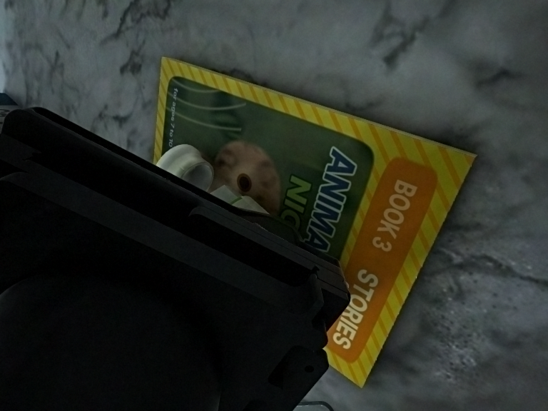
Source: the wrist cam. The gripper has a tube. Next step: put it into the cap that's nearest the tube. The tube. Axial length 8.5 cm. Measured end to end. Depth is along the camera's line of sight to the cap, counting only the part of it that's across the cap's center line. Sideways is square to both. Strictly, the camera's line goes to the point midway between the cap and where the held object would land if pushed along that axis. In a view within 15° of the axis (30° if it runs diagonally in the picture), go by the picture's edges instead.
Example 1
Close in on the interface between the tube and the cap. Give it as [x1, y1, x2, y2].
[150, 150, 250, 250]
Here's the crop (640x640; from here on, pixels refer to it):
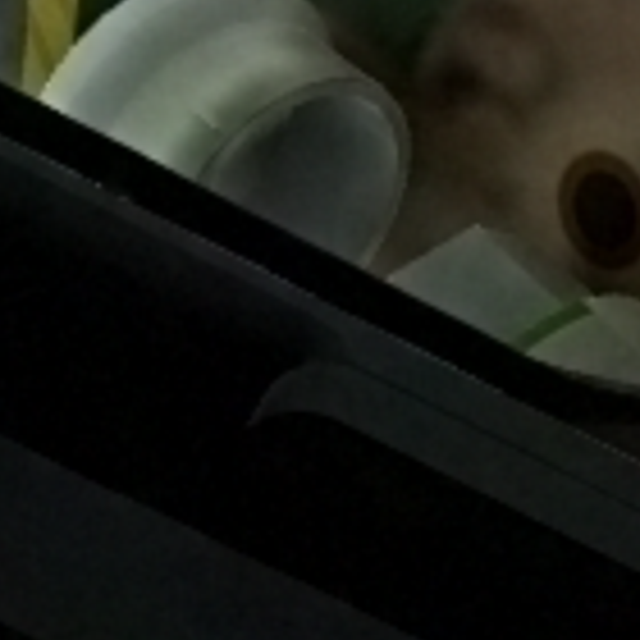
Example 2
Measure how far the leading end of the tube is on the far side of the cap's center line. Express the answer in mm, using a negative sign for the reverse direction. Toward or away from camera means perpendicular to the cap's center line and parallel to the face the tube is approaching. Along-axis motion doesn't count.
5
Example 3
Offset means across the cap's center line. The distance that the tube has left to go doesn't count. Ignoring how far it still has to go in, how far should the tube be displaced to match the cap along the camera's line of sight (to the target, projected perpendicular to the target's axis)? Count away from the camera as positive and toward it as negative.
-5 mm
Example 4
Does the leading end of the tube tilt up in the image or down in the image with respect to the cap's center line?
up
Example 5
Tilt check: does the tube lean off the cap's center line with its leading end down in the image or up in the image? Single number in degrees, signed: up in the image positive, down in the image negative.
5
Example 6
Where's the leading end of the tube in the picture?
(435, 332)
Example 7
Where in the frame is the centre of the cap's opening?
(292, 218)
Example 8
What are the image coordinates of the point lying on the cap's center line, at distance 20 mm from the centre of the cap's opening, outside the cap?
(445, 334)
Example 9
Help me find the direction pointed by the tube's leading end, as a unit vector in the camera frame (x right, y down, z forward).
[-0.69, -0.60, 0.40]
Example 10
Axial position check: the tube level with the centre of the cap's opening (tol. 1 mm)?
no
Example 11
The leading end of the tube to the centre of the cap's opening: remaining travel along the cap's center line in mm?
16 mm
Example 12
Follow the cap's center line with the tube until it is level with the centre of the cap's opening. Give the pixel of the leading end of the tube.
(312, 238)
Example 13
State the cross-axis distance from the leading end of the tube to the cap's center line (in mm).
5
